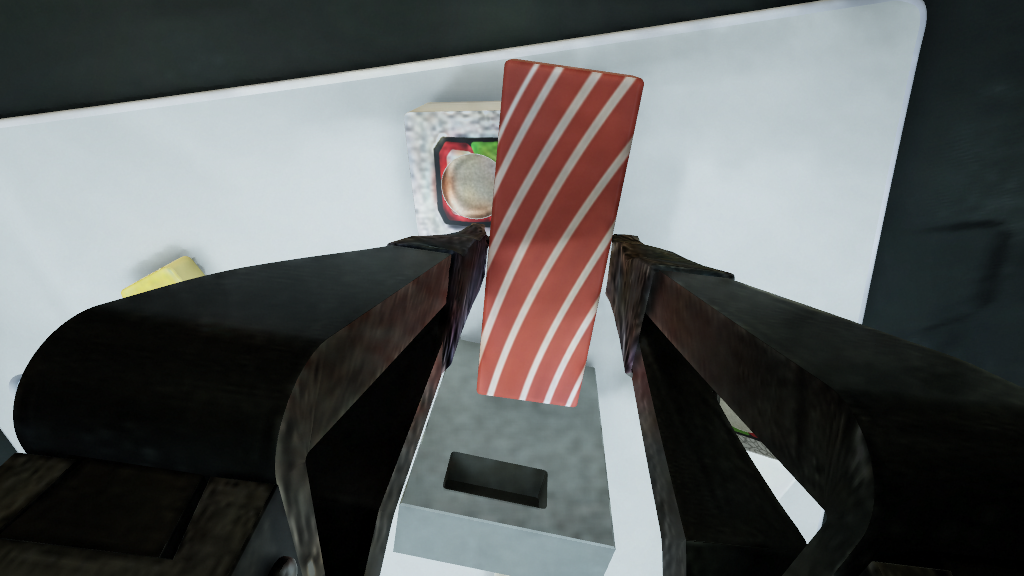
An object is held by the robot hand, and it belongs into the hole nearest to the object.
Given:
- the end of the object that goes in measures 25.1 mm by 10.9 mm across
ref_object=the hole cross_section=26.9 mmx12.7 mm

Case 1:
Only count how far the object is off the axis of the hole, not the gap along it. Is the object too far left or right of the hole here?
right
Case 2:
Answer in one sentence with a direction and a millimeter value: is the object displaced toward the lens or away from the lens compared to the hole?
It is displaced 8 mm away from the lens.
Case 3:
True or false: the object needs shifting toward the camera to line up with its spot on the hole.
True
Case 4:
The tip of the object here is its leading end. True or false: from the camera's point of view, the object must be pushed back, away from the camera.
False
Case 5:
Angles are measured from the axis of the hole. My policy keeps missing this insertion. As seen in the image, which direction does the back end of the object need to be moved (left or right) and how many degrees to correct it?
Right, 5 degrees
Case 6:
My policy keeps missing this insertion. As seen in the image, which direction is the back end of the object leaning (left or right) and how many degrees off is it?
Left, 5 degrees
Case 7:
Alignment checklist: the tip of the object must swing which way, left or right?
left
